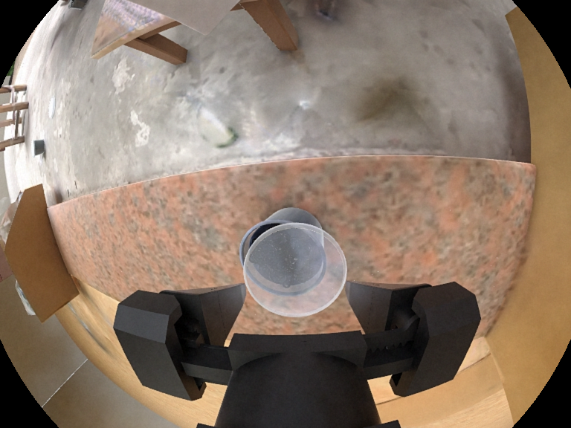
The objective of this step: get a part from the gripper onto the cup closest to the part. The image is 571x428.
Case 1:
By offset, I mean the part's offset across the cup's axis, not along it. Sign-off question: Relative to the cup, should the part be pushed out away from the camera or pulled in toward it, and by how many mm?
Out away from the camera, 6 mm
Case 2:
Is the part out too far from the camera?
No
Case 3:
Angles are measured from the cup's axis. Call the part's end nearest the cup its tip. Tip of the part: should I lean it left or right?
Right.
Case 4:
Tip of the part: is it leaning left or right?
Left.
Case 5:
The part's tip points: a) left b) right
a
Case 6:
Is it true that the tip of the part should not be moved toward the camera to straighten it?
No
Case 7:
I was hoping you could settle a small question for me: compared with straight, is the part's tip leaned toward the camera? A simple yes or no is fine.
No
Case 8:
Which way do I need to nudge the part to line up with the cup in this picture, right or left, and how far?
Left, 14 mm
